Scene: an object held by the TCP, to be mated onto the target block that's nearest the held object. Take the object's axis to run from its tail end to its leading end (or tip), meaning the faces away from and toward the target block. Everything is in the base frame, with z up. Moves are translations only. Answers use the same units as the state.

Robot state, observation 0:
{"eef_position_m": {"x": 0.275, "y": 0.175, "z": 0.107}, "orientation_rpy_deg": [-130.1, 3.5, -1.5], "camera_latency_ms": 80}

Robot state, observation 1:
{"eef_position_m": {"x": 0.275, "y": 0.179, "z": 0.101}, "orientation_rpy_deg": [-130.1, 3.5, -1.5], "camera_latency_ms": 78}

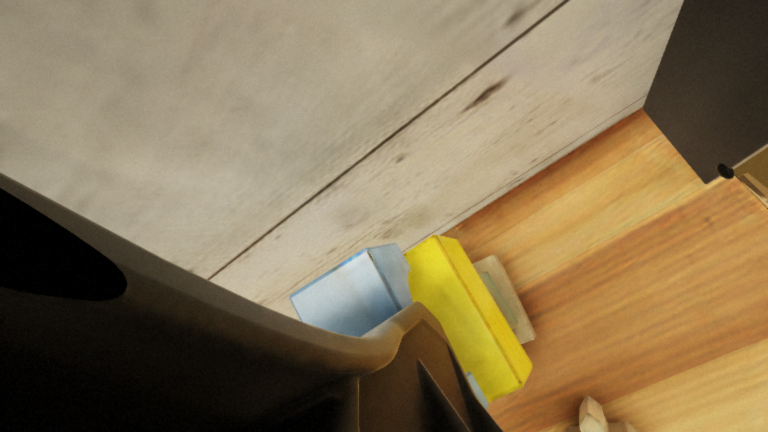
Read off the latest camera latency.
78 ms

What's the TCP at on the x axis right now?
0.275 m

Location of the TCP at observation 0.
{"x": 0.275, "y": 0.175, "z": 0.107}

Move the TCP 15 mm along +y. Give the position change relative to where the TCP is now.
{"x": 0.000, "y": 0.015, "z": 0.000}
